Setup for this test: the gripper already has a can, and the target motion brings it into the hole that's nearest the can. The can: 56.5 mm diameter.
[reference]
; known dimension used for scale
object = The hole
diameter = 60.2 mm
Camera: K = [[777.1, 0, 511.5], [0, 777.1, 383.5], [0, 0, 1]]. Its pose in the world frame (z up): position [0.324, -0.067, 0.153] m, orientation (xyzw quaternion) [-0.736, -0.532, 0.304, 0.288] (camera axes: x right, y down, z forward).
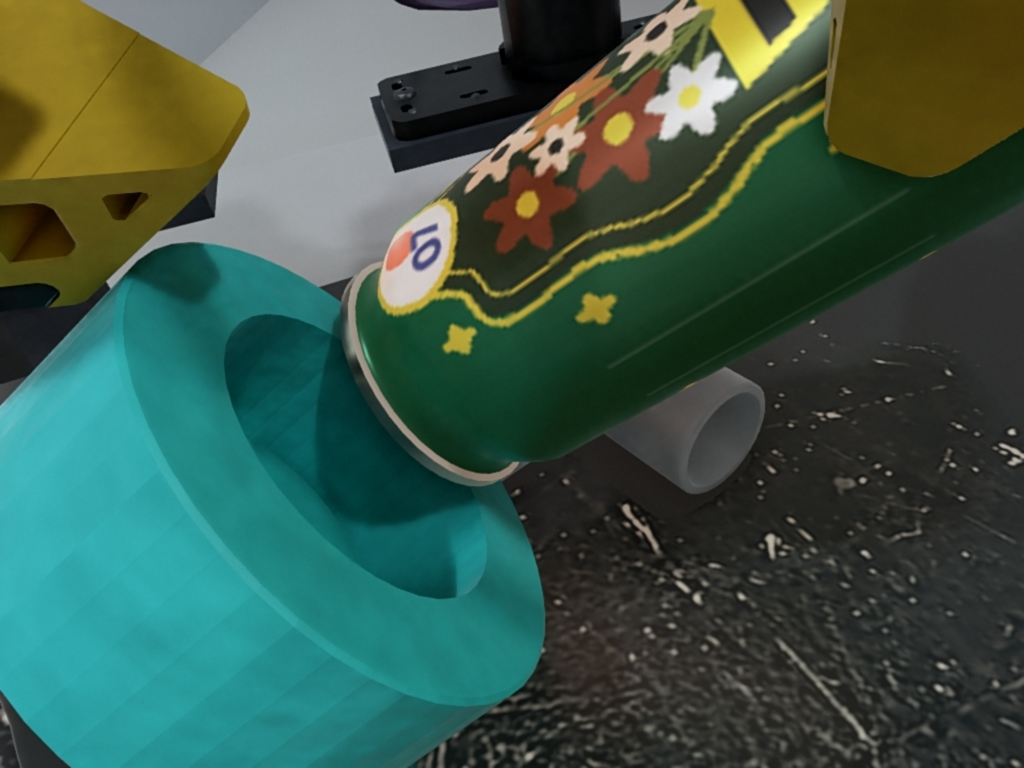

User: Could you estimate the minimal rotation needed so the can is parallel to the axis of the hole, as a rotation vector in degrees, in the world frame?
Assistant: [-3, -7, 12]
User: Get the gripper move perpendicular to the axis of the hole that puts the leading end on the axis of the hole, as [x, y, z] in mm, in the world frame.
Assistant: [28.5, -8.9, 14.4]
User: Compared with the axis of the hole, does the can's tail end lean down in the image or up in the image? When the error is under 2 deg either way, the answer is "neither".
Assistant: Down
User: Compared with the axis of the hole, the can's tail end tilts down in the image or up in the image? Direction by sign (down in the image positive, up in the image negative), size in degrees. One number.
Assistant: 6
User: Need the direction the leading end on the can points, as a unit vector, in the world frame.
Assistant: [-0.25, -0.80, -0.54]
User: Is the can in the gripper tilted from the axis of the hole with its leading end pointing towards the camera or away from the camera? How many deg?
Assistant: 13 deg away
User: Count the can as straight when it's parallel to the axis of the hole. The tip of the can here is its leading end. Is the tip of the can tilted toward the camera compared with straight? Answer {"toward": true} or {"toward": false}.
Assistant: {"toward": false}
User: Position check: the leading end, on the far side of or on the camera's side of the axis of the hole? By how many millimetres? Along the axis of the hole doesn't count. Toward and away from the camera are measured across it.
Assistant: 33.1 mm to the far side
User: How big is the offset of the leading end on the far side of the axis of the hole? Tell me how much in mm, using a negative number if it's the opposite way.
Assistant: 33.1
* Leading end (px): (436, 373)
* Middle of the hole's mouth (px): (369, 447)
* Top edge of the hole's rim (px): (253, 315)
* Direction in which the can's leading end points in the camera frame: [-0.75, 0.47, 0.46]
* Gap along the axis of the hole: 7.0 mm
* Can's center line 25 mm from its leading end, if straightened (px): (523, 297)
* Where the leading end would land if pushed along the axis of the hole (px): (412, 393)
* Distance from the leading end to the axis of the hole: 33.2 mm
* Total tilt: 14 deg
